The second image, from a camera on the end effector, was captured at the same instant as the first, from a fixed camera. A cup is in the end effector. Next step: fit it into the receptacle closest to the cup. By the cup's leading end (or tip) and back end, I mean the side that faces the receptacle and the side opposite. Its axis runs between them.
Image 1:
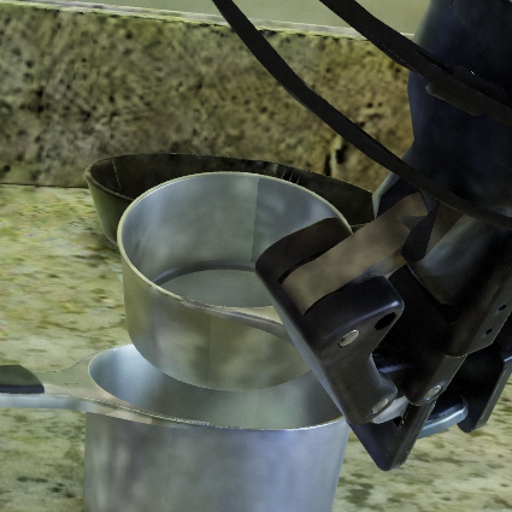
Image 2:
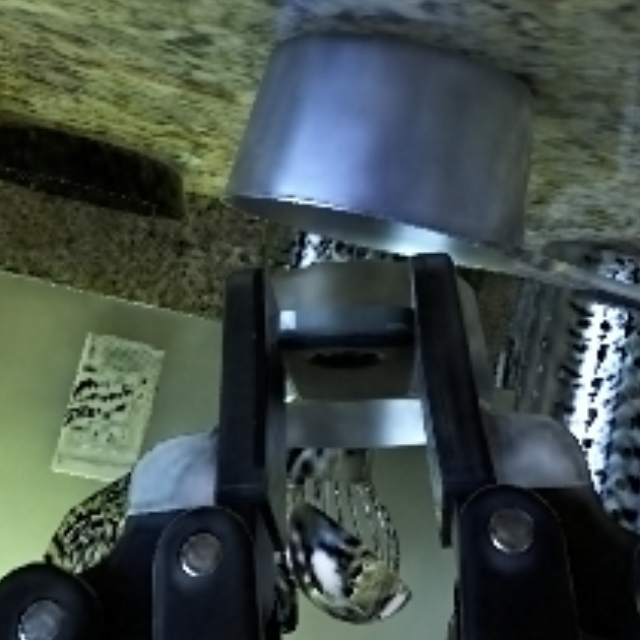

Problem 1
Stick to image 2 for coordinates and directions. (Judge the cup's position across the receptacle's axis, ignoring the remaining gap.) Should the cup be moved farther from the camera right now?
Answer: Yes
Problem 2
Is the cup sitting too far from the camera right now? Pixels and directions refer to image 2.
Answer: No
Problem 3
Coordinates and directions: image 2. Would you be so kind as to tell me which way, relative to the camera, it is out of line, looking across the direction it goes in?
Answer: Toward the camera
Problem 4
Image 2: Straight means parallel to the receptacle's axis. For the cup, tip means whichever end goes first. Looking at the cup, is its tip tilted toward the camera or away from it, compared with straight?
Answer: away
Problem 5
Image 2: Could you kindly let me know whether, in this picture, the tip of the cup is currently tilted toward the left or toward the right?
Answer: The tip is tilted toward the left.
